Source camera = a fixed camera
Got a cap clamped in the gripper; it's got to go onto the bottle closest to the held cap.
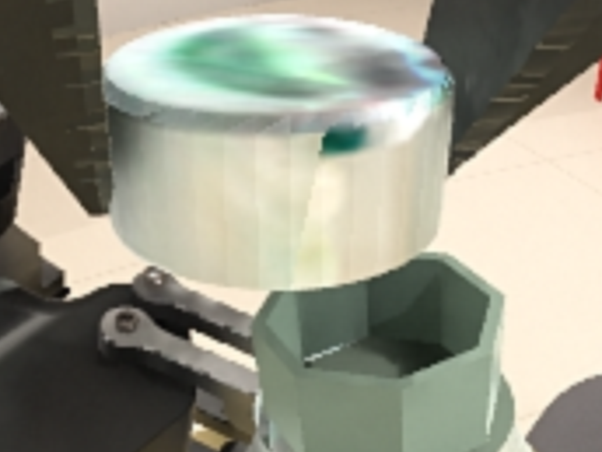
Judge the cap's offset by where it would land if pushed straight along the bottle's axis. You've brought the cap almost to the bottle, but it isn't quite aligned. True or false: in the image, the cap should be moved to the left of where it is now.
False

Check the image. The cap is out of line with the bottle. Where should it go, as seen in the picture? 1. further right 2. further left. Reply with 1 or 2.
1

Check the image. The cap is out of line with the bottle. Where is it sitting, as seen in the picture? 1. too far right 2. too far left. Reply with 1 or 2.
2

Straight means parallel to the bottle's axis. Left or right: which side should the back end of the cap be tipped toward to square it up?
Left

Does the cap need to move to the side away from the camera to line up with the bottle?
No

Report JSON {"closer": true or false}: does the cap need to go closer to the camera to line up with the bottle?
{"closer": true}

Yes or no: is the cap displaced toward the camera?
No
